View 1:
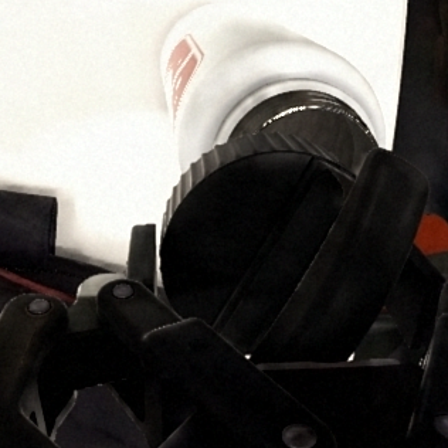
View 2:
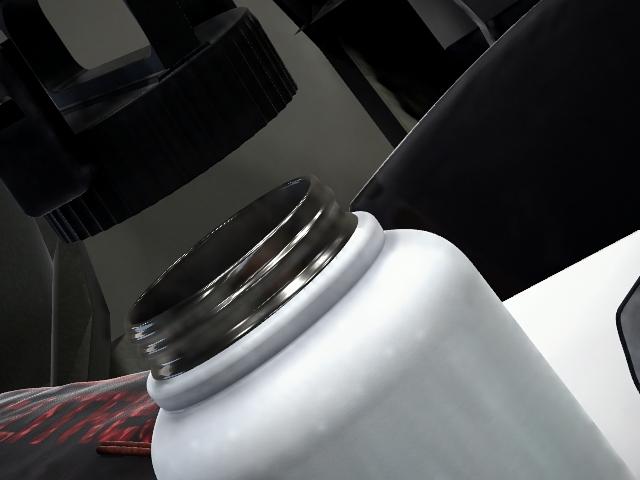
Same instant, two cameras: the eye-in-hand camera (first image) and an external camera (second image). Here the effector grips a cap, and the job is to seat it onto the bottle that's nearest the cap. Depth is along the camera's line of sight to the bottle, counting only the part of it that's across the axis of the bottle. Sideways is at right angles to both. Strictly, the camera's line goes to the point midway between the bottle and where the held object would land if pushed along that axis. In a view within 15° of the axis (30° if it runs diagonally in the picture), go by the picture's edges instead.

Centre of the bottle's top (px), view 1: [310, 181]
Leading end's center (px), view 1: [264, 231]
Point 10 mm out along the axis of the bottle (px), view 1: [318, 193]
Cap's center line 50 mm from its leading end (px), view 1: [297, 315]
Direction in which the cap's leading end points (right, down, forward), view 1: [-0.02, -0.48, 0.88]
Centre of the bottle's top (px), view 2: [218, 249]
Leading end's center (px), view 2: [179, 164]
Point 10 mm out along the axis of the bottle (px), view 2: [192, 216]
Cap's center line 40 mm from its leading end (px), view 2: [87, 25]
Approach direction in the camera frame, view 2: [0.60, 0.78, 0.18]
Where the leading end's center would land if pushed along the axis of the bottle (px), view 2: [227, 224]
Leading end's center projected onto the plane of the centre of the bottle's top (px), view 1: [254, 206]

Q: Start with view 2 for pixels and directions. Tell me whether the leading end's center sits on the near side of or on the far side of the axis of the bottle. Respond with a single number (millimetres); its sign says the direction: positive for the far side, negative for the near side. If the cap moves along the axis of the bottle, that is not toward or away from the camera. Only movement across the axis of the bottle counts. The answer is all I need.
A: 21.6

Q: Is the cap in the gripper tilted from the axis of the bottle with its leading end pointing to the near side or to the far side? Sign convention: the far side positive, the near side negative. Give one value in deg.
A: 1

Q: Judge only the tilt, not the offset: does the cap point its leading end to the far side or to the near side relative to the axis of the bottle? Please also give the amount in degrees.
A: Far side, 1°
